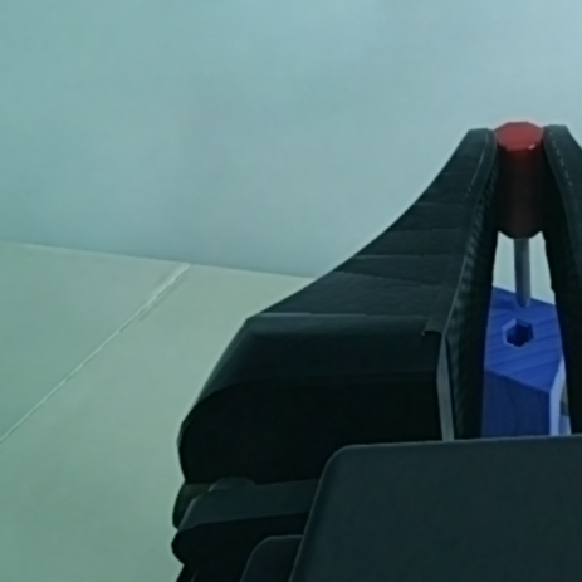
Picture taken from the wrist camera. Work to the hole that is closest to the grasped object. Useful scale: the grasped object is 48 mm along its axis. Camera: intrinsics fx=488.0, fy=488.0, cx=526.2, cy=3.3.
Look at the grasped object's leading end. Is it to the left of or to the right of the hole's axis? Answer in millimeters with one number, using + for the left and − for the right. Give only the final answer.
-1.5
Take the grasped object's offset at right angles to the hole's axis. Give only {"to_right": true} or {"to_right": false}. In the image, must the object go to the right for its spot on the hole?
{"to_right": false}
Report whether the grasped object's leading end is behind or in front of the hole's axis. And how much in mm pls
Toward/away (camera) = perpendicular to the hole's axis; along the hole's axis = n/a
behind, 6.5 mm
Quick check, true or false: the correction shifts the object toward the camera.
True
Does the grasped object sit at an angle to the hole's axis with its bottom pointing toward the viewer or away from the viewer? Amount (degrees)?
toward, 0.8°
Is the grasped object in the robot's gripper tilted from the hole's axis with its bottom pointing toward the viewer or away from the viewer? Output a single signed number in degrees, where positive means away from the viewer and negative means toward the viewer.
-0.8
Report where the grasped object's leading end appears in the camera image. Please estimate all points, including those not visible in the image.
(523, 305)
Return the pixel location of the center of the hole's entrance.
(517, 332)
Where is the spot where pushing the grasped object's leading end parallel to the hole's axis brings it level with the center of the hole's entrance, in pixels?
(523, 309)
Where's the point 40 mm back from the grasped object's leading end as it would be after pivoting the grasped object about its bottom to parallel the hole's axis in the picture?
(520, 164)
